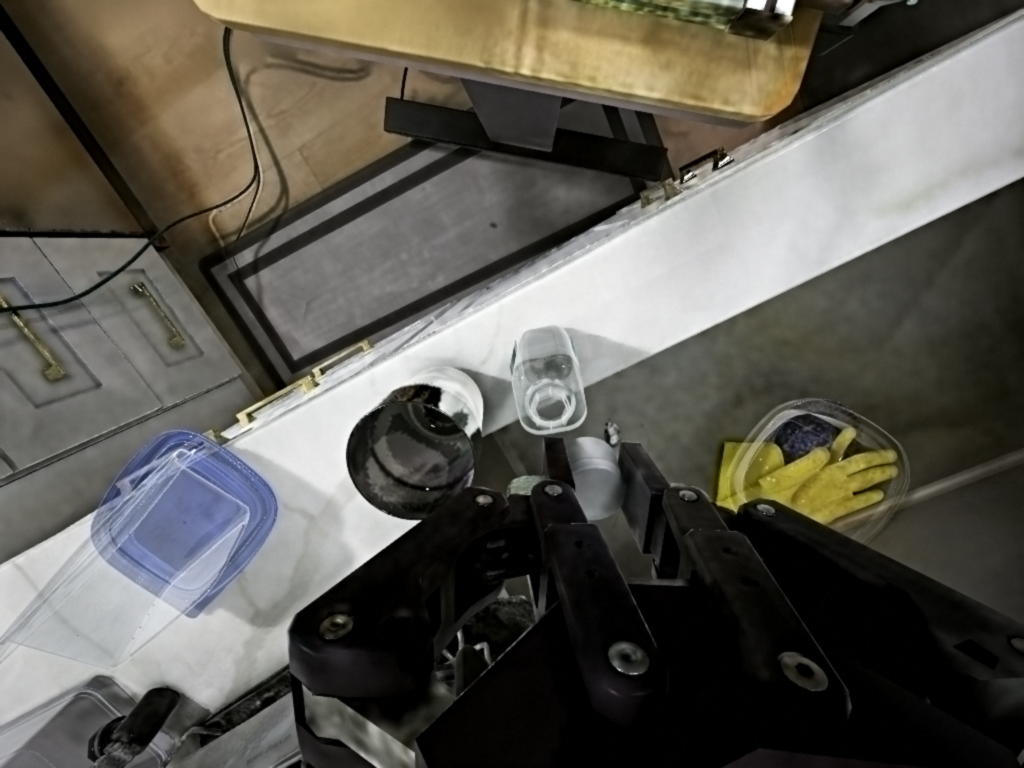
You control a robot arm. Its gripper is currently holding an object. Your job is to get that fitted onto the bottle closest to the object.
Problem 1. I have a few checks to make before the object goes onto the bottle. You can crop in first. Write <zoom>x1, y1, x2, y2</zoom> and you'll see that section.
<zoom>500, 380, 650, 530</zoom>
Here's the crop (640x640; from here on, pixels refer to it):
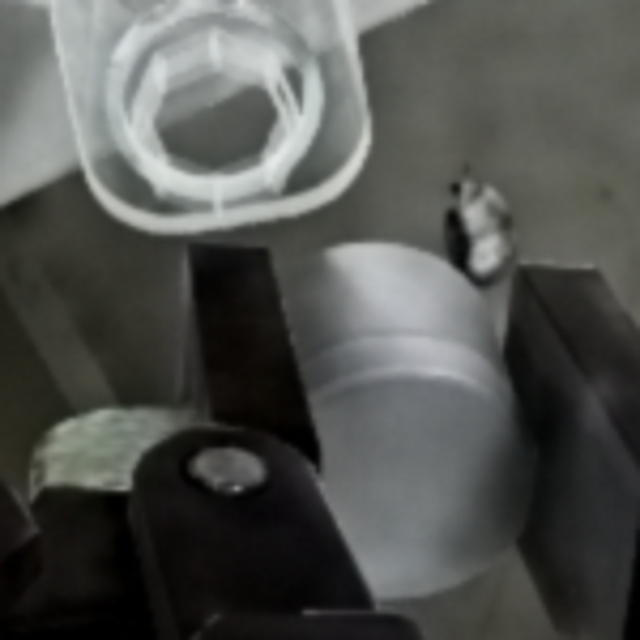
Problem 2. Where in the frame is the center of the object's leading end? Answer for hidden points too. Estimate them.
(362, 351)
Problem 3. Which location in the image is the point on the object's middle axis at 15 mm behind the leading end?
(388, 461)
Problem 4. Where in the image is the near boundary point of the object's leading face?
(346, 241)
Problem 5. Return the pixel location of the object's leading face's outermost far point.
(376, 454)
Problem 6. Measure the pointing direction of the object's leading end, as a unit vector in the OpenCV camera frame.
[0.00, -0.44, 0.90]
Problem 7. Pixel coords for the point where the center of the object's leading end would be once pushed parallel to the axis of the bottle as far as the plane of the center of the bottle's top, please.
(325, 188)
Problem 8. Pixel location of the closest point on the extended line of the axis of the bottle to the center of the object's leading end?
(231, 293)
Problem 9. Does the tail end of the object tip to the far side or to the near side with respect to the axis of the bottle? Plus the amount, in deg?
Far side, 10 degrees
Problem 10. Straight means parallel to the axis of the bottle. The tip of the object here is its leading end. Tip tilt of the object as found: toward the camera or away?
As found, the tip is tilted 10° toward the camera.
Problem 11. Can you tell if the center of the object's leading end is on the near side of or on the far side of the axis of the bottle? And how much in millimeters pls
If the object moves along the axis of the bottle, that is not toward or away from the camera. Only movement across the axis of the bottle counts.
Far side, 7.3 mm
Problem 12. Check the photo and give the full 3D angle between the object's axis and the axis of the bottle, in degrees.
10 degrees
